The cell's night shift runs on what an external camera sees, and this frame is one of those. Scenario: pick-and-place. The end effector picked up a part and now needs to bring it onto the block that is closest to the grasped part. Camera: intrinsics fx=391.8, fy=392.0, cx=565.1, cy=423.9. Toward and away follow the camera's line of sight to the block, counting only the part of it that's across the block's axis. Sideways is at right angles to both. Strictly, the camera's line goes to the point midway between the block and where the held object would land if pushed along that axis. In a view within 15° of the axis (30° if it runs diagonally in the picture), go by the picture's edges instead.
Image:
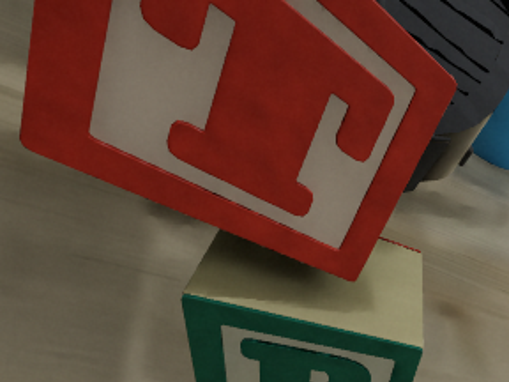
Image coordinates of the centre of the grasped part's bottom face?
[224, 181]
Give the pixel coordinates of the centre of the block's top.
[331, 267]
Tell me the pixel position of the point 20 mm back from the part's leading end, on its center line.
[275, 26]
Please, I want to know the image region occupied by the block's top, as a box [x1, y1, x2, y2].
[177, 187, 425, 351]
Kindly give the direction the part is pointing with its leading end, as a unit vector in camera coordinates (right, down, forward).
[-0.63, 0.68, 0.37]
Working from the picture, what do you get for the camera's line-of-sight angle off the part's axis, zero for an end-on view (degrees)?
70.1°
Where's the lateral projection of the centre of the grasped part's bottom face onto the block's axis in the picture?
[336, 227]
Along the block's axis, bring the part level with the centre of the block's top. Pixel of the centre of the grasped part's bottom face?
[227, 229]
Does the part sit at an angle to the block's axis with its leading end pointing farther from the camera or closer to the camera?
Closer
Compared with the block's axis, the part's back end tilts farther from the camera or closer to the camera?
Farther
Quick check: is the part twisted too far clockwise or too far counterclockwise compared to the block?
counterclockwise
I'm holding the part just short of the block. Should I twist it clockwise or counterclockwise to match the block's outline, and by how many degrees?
Clockwise, 12.9 degrees.
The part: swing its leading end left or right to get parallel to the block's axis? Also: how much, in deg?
Right, 15.9°
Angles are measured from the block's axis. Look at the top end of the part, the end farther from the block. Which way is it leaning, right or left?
Right
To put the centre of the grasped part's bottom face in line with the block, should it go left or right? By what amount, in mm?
Right, 13.1 mm
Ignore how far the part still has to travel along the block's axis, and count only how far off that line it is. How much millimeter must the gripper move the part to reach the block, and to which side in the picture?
13.1 mm to the right
